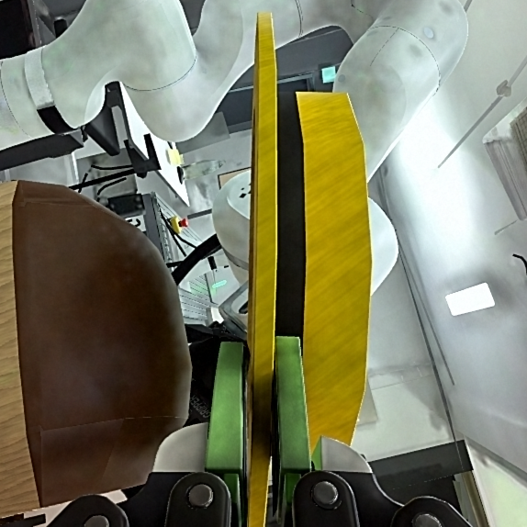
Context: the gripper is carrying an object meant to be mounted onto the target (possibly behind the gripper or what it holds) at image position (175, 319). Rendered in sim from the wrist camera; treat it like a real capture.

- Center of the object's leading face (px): (250, 271)
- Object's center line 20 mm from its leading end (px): (297, 272)
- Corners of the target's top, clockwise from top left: (154, 257), (177, 281), (195, 376), (173, 366)
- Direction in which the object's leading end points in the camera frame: [-1.00, -0.02, 0.01]
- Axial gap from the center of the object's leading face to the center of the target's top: 39.3 mm
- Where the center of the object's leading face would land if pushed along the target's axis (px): (161, 294)
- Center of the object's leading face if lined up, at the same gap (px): (259, 297)
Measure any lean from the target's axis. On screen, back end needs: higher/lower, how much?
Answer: Higher, 16°
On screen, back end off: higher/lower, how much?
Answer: Lower, 16°
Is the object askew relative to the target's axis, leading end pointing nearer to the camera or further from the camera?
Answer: Nearer
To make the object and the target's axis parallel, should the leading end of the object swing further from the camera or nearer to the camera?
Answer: Further
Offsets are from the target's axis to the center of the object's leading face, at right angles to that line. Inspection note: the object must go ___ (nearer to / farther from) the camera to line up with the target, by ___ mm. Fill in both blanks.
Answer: Farther from, 15.2 mm
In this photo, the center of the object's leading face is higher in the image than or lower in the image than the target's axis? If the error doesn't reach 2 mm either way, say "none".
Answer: Higher
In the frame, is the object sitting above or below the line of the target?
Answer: Above
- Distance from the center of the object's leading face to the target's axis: 19.3 mm
